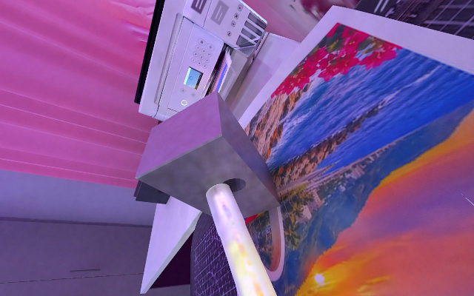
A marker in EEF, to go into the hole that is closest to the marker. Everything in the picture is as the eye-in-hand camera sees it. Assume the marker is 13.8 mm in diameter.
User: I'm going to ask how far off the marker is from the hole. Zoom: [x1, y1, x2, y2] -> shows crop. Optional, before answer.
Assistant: [150, 146, 300, 296]
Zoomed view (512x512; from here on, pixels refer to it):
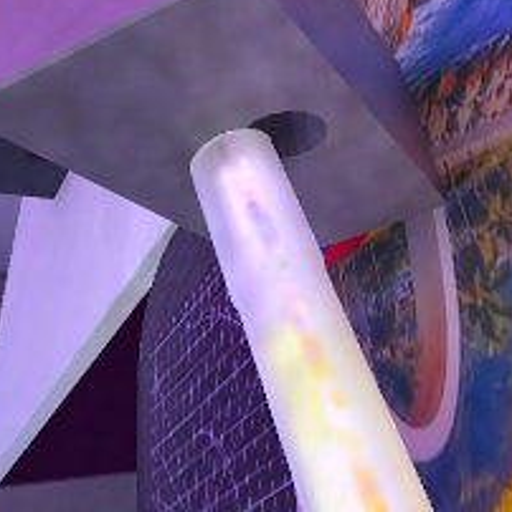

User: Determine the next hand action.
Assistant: Swing the marker's tail end 15° to the left and 2° away from the viewer, pivoting on its leading end. Shift the marker 9.5 mm to the right and 1.1 mm away from the viewer. Then guide it straight in.
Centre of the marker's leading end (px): (229, 150)
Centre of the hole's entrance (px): (284, 135)
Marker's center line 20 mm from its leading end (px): (272, 264)
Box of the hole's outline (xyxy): [241, 111, 327, 158]
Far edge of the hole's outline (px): (285, 157)
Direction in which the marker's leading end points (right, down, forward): [-0.39, -0.64, 0.67]
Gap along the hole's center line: 2.1 mm
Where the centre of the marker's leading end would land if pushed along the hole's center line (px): (228, 139)
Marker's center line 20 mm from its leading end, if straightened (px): (237, 276)
